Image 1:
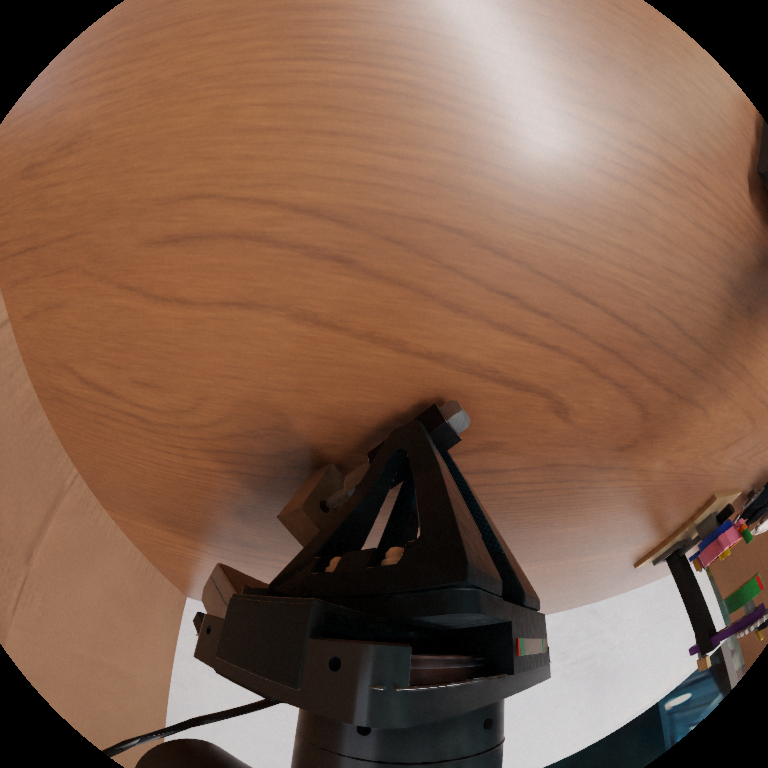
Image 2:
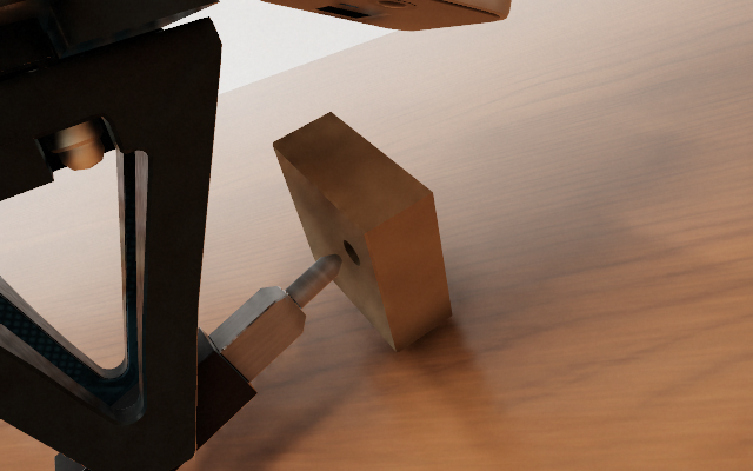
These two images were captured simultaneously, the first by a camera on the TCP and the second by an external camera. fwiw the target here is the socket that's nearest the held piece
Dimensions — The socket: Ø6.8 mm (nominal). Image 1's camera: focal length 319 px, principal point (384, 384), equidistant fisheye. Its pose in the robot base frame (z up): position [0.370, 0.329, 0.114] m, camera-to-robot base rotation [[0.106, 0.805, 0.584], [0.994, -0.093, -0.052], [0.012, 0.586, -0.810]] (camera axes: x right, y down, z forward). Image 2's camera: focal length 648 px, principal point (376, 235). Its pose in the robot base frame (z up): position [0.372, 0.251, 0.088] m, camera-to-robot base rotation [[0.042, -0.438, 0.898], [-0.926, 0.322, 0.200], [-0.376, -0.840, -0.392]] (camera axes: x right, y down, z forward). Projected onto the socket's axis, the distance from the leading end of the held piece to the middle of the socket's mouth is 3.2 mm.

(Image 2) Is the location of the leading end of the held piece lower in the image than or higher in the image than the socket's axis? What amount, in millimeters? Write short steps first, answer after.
Leading end at (339, 256), socket at (351, 253)
Gap along the axis ≈ 3.2 mm
Pushed straight in, it lands at (351, 249)
Its miss has a component of 3.2 px toward the top of the picture
Scale that way ≈ 4.49 px/mm
Offset = 3.2 / 4.49 = 0.7 mm
=> 0.7 mm higher

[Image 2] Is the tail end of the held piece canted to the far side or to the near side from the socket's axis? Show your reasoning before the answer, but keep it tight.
If it were straight, the held piece would be seen about 77° from end-on
It's seen about 81° from end-on
Its tail end leans 81 - 77 = 4° to the far side, so its leading end points to the near side
=> Far side

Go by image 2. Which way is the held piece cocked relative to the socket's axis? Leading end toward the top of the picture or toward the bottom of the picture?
Up
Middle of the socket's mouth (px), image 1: (324, 506)
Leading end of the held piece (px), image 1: (327, 505)
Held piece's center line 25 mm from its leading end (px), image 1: (366, 479)
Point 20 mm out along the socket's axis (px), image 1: (355, 493)
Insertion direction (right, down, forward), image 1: [-0.80, 0.49, 0.34]
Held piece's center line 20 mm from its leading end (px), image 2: (271, 319)
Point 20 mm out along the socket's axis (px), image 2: (274, 300)
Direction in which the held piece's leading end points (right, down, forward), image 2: [0.72, -0.66, 0.21]
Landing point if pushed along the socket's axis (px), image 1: (322, 507)
